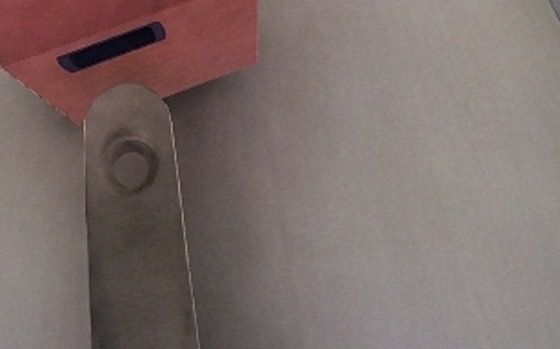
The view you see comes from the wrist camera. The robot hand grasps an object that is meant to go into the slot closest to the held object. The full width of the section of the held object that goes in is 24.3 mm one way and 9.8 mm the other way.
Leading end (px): (124, 86)
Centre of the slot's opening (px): (113, 47)
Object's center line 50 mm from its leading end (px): (140, 282)
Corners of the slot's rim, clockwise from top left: (65, 56), (150, 25), (157, 40), (78, 69)
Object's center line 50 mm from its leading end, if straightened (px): (178, 271)
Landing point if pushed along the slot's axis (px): (113, 47)
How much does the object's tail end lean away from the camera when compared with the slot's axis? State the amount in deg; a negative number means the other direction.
-1
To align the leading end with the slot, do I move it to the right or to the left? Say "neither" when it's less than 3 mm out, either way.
neither
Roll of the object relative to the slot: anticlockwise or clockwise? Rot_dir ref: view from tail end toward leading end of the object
Clockwise
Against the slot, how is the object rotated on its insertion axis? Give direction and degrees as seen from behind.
Clockwise 11°
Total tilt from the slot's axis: 11 deg
